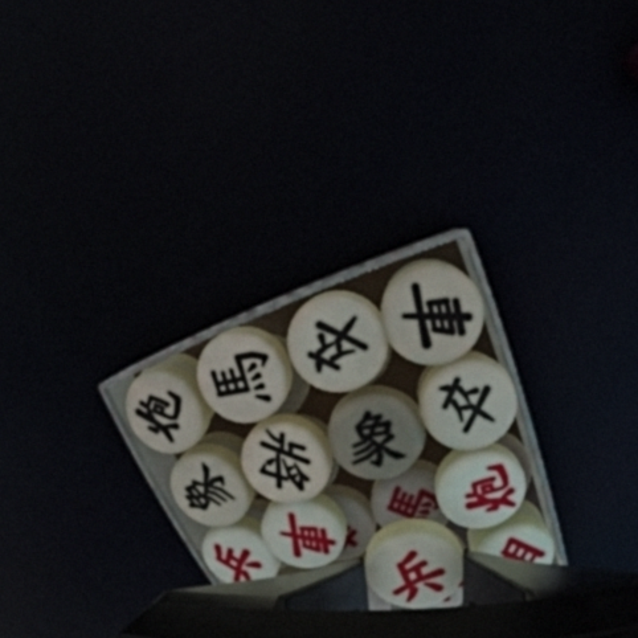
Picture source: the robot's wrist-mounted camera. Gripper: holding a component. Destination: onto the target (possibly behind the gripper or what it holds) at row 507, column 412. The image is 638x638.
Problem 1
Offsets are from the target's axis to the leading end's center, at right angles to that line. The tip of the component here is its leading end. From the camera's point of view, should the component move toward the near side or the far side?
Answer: Toward the near side.
